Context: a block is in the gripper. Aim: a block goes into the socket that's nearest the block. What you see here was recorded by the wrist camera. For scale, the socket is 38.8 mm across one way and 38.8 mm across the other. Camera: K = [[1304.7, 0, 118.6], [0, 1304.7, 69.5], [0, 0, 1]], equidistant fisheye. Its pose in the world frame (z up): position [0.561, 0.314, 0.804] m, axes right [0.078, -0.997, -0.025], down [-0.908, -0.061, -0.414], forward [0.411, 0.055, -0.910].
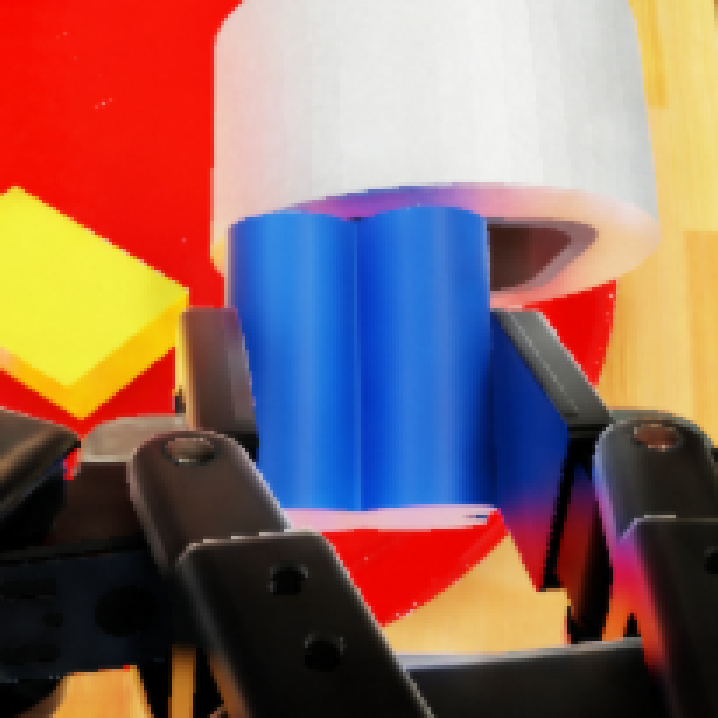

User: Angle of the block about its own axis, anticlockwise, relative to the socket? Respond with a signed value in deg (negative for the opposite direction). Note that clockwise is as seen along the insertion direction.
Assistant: 11
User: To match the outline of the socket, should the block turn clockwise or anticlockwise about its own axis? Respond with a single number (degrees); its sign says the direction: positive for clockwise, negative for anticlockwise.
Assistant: 11
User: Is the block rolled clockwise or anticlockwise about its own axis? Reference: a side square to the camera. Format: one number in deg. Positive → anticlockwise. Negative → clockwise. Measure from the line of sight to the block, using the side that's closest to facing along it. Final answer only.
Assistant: 1
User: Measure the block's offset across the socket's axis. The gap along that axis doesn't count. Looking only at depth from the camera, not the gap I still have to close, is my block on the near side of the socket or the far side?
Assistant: It's on the near side.
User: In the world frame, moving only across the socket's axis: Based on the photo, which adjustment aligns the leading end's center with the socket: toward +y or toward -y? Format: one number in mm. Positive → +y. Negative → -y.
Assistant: -16
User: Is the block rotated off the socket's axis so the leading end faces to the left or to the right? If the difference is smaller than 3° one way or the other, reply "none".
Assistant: none
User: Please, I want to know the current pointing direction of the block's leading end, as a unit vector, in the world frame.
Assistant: [1.00, 0.04, -0.01]
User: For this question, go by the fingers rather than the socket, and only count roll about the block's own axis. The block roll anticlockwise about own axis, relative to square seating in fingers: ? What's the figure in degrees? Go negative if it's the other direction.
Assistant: 11
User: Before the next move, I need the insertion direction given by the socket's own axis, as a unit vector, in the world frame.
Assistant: [1.00, 0.04, 0.00]
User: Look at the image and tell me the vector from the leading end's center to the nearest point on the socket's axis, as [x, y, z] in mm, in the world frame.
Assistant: [0.6, -16.5, -23.0]
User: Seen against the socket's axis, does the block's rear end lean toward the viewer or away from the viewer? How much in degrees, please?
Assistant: 0°
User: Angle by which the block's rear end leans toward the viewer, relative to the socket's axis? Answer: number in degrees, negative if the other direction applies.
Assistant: 0
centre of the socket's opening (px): (437,261)
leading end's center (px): (358,247)
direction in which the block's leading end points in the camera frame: [0.04, -0.91, 0.42]
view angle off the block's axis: 73°
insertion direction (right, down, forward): [0.04, -0.91, 0.41]
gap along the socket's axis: 5 mm
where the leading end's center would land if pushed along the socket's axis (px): (357,215)
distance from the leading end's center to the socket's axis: 28 mm
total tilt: 0°
